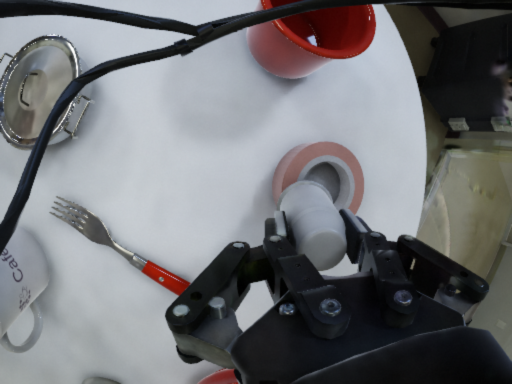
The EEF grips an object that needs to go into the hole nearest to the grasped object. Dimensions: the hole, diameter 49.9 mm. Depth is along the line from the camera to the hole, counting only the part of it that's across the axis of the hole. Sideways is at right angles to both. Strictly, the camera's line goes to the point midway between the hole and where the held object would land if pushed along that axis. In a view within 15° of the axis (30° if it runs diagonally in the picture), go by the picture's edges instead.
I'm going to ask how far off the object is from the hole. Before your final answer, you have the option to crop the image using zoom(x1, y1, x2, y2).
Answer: zoom(170, 70, 400, 300)
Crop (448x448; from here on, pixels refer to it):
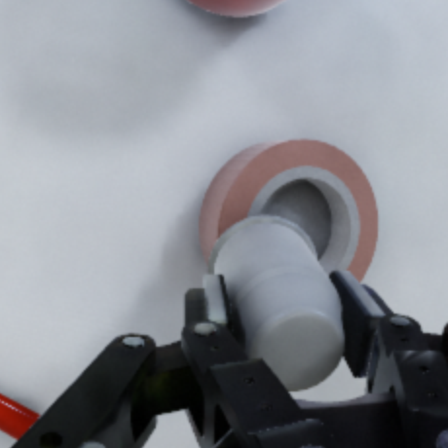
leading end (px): [262, 267]
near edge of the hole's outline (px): [259, 213]
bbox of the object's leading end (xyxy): [207, 214, 315, 317]
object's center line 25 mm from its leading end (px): [272, 291]
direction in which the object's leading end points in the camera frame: [0.03, -0.29, 0.96]
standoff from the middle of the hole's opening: 0.009 m
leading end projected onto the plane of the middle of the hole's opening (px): [254, 263]
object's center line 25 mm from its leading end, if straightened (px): [289, 282]
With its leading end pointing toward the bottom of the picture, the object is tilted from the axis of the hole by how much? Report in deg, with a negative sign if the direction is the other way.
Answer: -12
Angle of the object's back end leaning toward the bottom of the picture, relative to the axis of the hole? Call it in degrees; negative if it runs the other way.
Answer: 12
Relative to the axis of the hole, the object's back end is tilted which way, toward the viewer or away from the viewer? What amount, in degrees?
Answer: 11° toward
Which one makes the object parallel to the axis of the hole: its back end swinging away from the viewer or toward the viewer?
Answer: away
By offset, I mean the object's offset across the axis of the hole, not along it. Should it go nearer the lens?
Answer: No
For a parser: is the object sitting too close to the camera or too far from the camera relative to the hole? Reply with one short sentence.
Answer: It is too close to the camera.
